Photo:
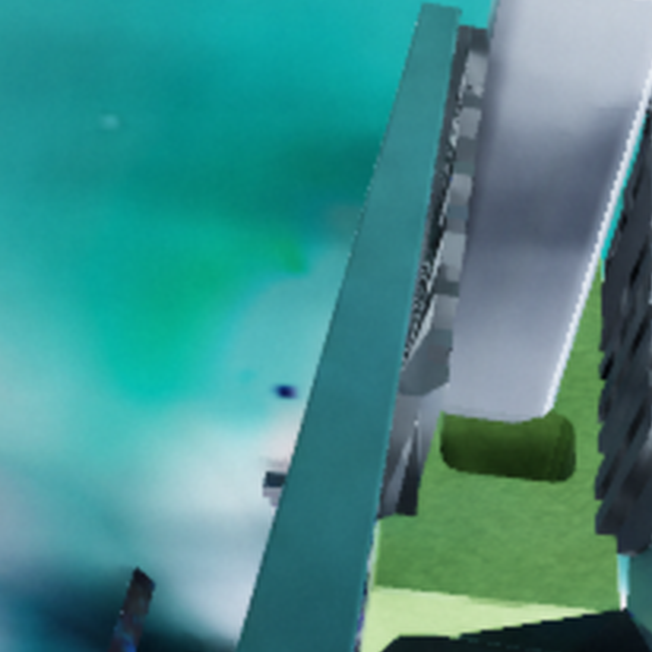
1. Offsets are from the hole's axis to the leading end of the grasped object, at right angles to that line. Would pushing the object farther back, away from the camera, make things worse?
No
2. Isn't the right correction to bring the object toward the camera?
No
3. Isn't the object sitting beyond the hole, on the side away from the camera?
No
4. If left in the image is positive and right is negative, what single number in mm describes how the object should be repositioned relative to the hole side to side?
-5.0 mm
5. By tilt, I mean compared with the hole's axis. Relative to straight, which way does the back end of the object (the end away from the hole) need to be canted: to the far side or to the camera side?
Far side
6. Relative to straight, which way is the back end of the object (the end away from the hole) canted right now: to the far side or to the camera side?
Camera side
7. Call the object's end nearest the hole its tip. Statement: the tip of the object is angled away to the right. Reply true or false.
false
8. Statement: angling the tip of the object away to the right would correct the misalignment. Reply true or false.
true
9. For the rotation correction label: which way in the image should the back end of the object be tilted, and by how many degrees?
Left, 2.0°
